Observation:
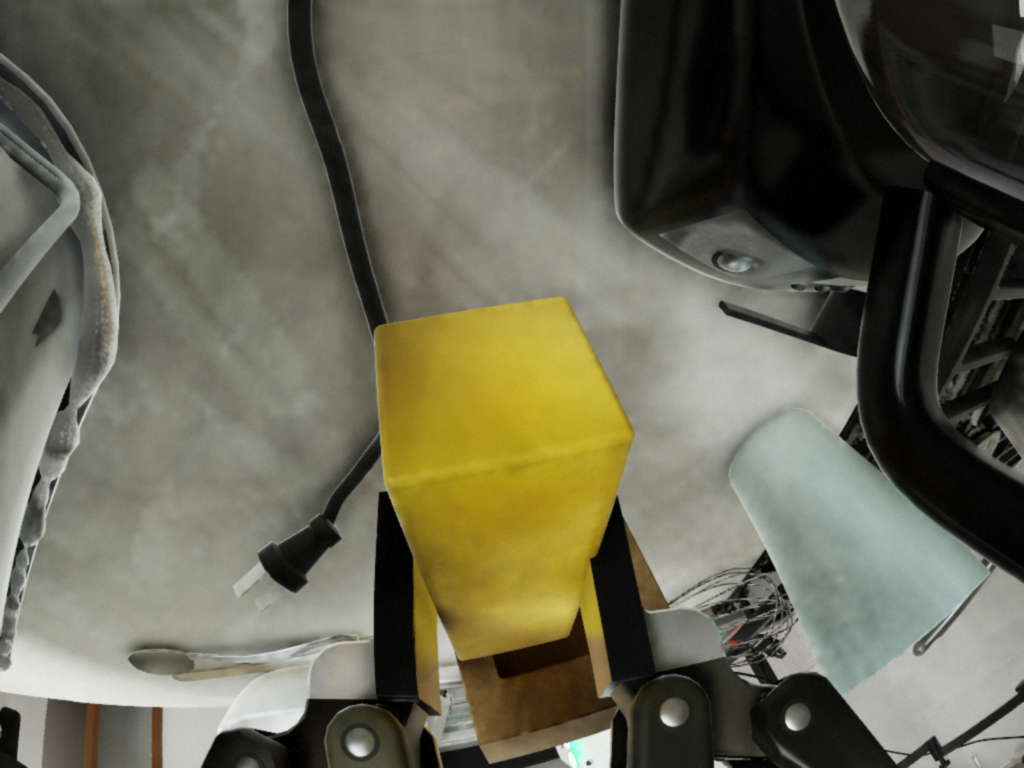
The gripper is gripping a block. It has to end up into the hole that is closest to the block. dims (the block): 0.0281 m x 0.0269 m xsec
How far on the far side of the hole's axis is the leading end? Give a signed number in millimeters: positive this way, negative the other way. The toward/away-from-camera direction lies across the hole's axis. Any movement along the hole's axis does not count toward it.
0
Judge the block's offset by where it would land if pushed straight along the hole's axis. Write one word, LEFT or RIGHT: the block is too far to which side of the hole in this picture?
LEFT
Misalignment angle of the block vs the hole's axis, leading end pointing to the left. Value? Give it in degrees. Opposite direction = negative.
1
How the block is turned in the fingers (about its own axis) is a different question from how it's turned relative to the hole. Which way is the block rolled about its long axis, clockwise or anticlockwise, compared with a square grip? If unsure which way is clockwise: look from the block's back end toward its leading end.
anticlockwise
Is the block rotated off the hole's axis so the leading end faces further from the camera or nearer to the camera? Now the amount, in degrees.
further, 7 degrees
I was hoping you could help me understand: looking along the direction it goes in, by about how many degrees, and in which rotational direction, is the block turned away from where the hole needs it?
2° clockwise
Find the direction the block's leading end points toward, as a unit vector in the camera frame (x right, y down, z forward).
[0.00, 0.69, 0.72]
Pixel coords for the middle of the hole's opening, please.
[541, 614]
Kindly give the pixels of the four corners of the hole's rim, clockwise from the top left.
[472, 582], [577, 555], [616, 645], [499, 679]
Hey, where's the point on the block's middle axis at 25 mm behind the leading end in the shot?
[500, 564]
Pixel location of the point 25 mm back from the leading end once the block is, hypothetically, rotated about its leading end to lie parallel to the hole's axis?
[497, 552]
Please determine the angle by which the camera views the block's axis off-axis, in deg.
19 degrees
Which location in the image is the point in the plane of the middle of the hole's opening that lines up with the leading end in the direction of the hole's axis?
[504, 614]
